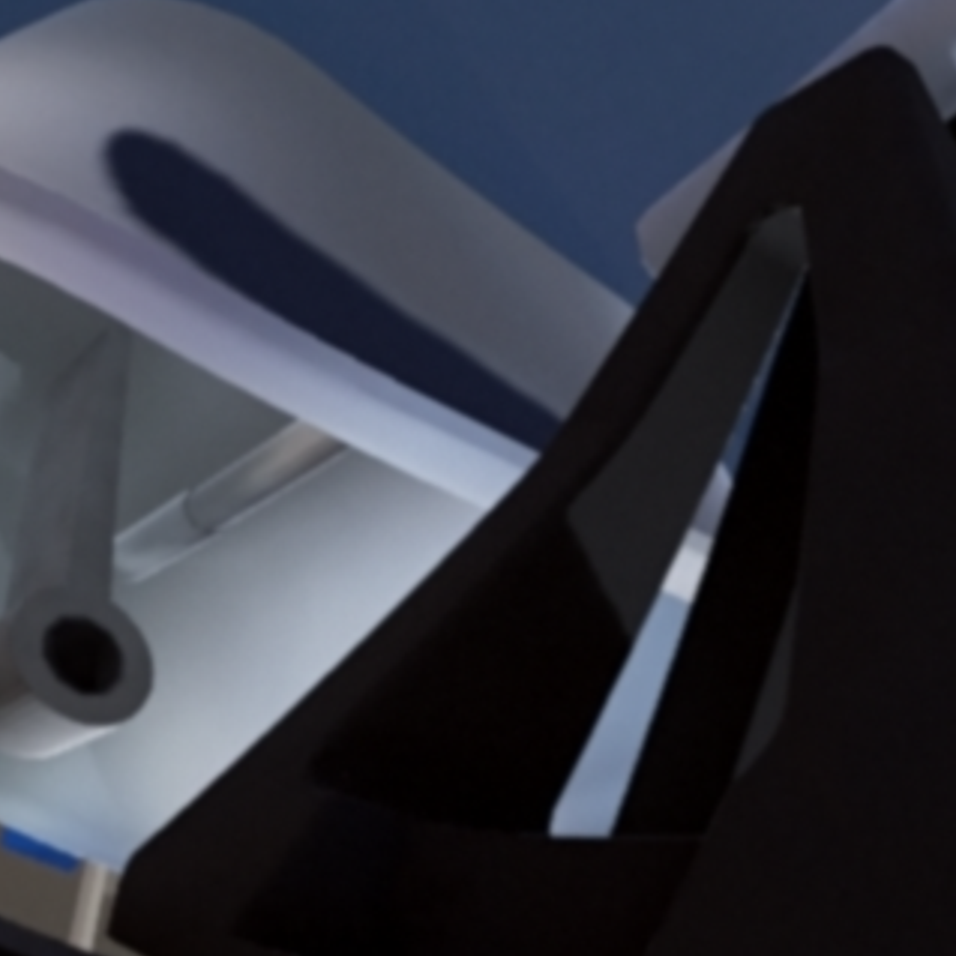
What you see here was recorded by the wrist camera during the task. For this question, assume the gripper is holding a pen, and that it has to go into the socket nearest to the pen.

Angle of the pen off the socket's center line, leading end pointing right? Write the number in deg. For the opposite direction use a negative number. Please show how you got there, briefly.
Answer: Leading end at (669, 265)
30 mm back along its center line: (915, 64)
If it were straight, that would be at (917, 67)
The difference has a component of 1.9 px left
At about 11.38 px/mm, that's 1.9 / 11.38 = 0.2 mm
Its back end leans asin(0.2 / 30) = 0° that way
Answer: 0
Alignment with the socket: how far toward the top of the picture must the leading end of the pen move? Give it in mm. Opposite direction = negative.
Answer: -4.5
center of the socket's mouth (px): (84, 655)
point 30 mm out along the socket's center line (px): (161, 610)
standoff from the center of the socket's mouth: 129.1 mm
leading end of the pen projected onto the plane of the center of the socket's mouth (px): (107, 642)
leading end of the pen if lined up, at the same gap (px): (644, 283)
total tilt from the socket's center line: 0°
